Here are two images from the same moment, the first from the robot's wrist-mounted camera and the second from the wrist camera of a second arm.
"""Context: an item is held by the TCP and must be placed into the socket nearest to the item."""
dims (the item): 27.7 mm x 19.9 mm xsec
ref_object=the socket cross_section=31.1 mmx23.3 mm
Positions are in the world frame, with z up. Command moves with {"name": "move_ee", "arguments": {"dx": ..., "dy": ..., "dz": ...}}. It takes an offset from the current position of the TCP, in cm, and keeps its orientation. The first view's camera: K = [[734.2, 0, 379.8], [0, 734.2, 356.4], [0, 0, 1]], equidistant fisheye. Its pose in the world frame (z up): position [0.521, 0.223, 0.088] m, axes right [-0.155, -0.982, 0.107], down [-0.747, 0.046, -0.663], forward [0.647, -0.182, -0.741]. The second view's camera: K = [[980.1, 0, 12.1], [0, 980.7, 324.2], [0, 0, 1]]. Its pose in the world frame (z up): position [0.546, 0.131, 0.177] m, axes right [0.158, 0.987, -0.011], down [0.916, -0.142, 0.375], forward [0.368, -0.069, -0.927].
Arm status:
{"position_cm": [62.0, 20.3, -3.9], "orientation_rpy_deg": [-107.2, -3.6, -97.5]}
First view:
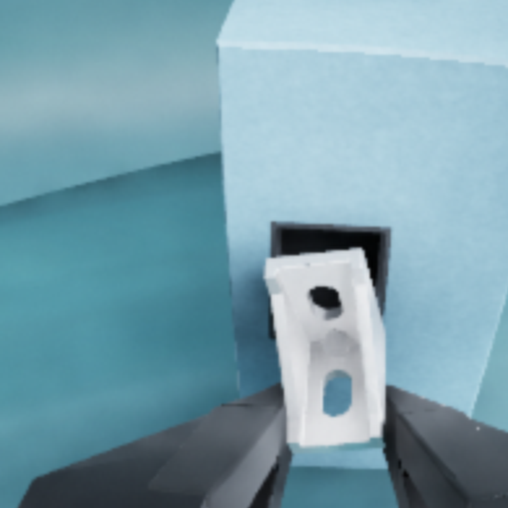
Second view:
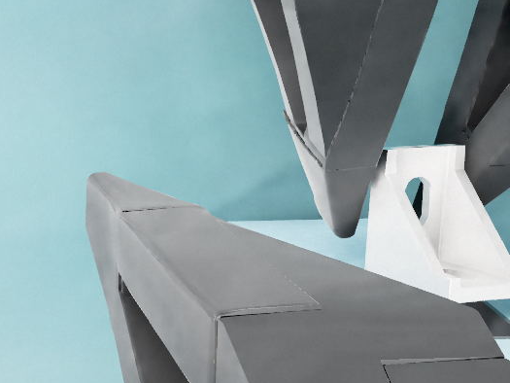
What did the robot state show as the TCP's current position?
[62.0, 20.3, -3.9]
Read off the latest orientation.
[-107.2, -3.6, -97.5]
